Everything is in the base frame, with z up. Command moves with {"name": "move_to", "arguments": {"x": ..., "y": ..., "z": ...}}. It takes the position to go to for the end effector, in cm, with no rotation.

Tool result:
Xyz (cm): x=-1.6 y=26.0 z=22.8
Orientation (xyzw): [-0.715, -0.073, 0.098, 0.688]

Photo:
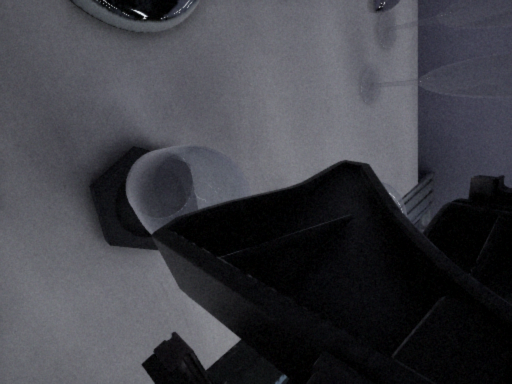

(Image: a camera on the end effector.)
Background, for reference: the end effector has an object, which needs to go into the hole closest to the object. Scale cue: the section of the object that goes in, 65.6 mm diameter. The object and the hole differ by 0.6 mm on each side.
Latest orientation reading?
[-0.715, -0.073, 0.098, 0.688]
